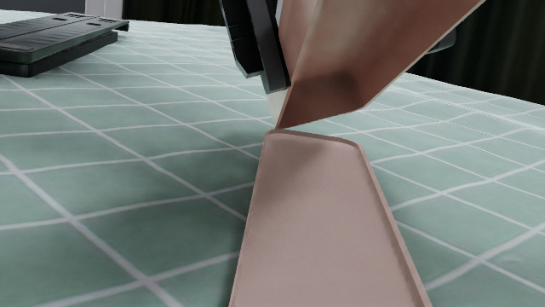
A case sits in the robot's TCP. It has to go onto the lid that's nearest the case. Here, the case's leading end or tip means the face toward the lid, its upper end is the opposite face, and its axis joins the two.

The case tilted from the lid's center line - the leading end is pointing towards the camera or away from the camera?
Towards
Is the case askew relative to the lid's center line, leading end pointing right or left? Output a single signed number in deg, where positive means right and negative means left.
26
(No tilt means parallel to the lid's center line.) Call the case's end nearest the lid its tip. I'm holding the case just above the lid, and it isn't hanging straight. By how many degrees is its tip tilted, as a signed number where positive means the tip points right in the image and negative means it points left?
26°
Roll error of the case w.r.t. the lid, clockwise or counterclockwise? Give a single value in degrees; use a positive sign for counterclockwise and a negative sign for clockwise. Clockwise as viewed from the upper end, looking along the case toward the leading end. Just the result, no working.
6
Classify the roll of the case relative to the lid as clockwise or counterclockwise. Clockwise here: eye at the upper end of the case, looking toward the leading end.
Counterclockwise
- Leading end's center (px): (358, 71)
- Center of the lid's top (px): (326, 208)
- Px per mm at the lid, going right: 3.1
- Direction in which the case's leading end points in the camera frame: [0.25, 0.96, -0.09]
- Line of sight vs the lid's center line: 69°
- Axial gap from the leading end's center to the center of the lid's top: 44.8 mm
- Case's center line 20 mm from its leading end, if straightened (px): (370, 4)
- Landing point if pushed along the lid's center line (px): (332, 206)
